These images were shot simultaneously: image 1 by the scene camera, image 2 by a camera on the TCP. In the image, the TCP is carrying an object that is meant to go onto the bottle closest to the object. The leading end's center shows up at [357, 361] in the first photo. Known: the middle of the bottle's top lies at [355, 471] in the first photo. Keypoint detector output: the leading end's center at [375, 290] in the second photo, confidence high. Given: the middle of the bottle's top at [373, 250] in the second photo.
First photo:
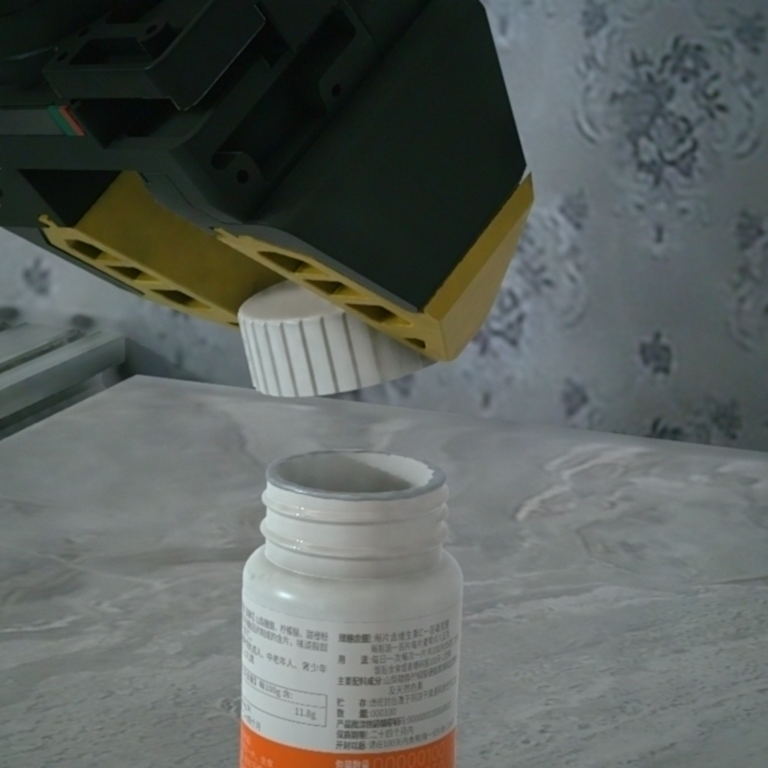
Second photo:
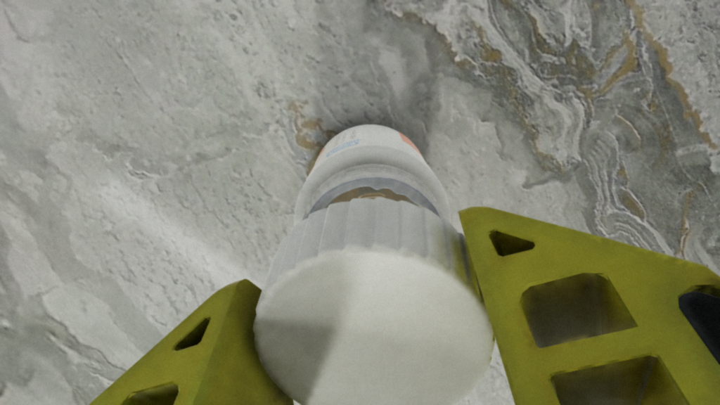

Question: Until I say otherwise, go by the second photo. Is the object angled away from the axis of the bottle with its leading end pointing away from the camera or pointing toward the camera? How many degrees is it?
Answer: toward, 14°
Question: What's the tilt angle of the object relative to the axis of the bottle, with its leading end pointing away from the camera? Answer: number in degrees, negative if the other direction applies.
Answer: -14
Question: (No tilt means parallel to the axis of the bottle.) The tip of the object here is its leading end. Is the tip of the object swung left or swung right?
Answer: It's swung right.
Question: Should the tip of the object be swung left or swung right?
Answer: It should be swung left.
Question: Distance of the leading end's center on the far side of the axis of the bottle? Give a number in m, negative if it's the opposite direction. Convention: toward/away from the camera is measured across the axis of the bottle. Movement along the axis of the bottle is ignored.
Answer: 0.000
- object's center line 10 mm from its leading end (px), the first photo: [346, 312]
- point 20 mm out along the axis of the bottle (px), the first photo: [358, 371]
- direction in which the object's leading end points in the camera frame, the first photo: [0.22, 0.94, 0.25]
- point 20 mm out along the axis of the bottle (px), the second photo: [375, 285]
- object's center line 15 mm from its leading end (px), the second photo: [372, 346]
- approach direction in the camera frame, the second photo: [0.01, -0.26, 0.97]
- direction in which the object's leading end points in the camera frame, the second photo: [0.06, -0.48, 0.88]
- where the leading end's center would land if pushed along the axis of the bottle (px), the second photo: [373, 251]
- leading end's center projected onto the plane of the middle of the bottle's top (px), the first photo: [354, 471]
